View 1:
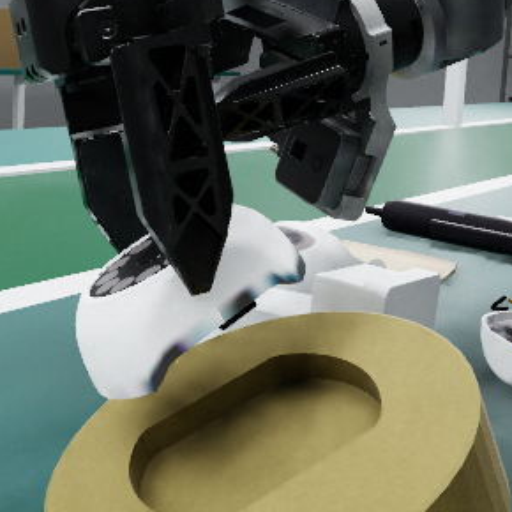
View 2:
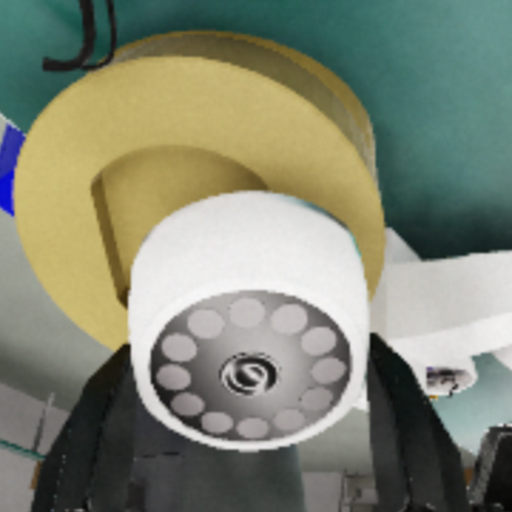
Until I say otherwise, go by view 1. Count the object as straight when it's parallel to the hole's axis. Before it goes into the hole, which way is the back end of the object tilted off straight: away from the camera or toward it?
The back end is tilted 6° away from the camera.
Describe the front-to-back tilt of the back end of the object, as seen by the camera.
Leaning away from the camera
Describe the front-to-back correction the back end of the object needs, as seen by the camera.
Leaning toward the camera
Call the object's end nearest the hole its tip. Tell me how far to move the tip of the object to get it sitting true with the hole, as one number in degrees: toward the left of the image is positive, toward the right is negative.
10°
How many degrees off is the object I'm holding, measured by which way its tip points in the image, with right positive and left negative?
10°
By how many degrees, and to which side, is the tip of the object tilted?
10° to the right
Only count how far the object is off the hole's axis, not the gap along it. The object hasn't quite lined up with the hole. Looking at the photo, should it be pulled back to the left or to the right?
It should be pulled back to the right.
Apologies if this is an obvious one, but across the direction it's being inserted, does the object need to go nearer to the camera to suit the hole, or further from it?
nearer
